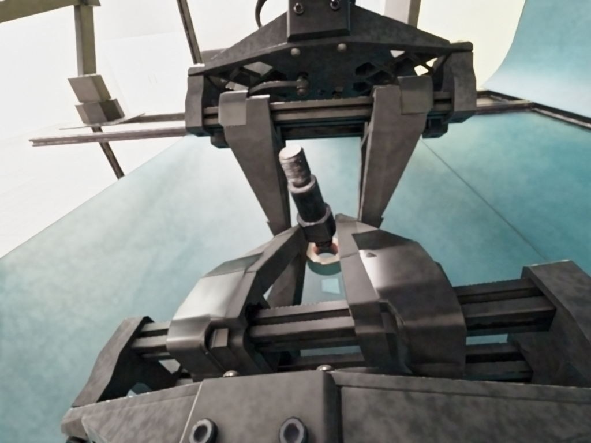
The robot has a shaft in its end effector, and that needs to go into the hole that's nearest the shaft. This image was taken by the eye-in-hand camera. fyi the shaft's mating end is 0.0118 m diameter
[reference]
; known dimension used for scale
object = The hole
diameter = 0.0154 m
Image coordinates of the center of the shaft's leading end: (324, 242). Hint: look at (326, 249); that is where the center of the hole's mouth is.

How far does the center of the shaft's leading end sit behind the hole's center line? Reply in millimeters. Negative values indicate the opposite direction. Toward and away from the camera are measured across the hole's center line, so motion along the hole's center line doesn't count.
3
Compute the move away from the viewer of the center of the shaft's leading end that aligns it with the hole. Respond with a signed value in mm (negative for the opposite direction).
-3
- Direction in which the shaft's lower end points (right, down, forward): [0.30, 0.67, 0.68]
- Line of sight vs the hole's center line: 49 deg
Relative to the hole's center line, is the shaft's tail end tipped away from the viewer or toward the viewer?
Toward
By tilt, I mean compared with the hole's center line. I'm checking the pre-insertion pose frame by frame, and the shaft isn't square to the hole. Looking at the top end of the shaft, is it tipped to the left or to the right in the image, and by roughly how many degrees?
To the left, about 12°
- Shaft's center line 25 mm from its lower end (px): (313, 215)
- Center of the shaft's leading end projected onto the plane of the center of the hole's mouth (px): (324, 245)
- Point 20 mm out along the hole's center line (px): (325, 222)
